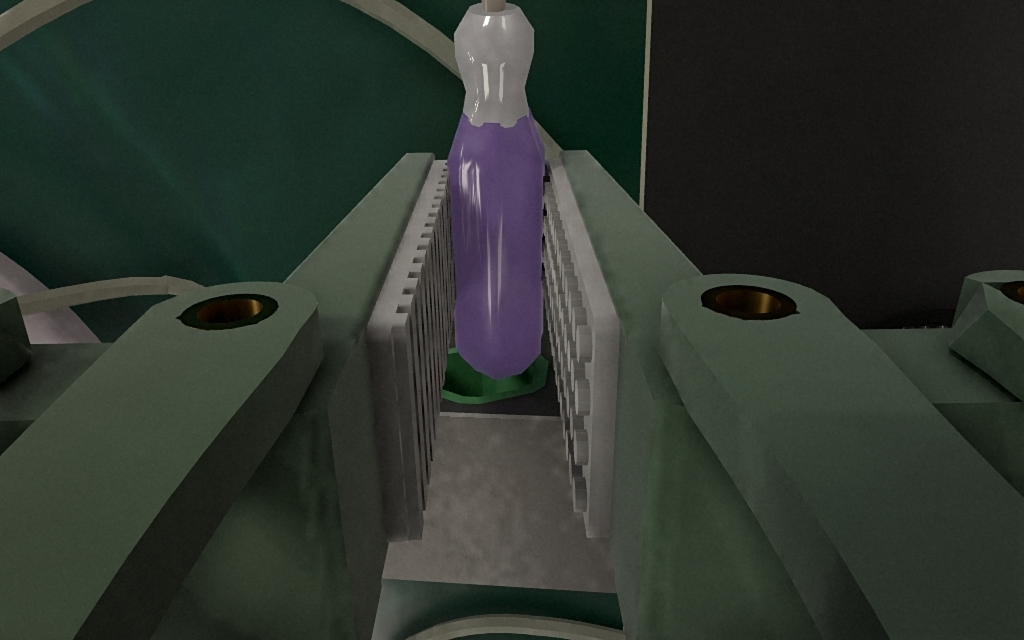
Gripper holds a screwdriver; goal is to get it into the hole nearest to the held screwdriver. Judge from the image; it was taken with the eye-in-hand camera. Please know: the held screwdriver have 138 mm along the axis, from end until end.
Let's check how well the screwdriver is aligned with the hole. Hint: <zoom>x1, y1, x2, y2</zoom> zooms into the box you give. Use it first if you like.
<zoom>240, 140, 740, 640</zoom>
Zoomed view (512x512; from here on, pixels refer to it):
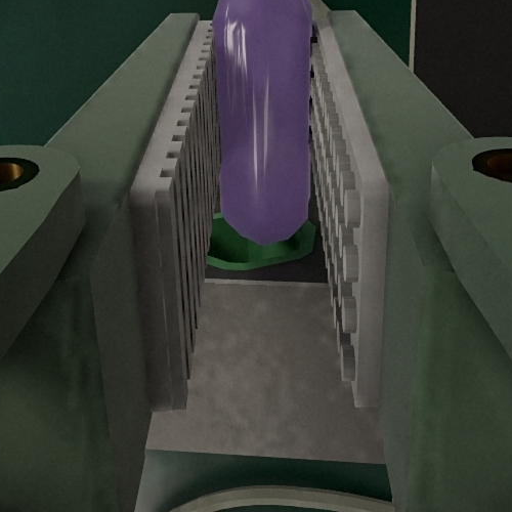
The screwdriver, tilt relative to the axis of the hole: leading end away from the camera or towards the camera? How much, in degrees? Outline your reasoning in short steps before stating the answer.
If it were straight, the screwdriver would be seen about 66° from end-on
It's seen about 49° from end-on
Its rear end leans 66 - 49 = 17° towards the camera, so its leading end points away from the camera
Final answer: 17° away
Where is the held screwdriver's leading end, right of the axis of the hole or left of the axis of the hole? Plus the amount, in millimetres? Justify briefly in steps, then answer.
Leading end at (266, 225), hole at (246, 236)
Gap along the axis ≈ 2.4 mm
Pushed straight in, it lands at (266, 237)
Its miss has a component of 20.6 px right
Scale that way ≈ 5.5 px/mm
Offset = 20.6 / 5.5 = 3.7 mm
Final answer: 3.7 mm right
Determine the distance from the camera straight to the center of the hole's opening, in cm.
14.0 cm
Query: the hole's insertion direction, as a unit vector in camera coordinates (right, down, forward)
[0.01, 0.93, 0.36]
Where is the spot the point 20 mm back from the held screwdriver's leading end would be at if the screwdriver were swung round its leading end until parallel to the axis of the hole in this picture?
(264, 118)
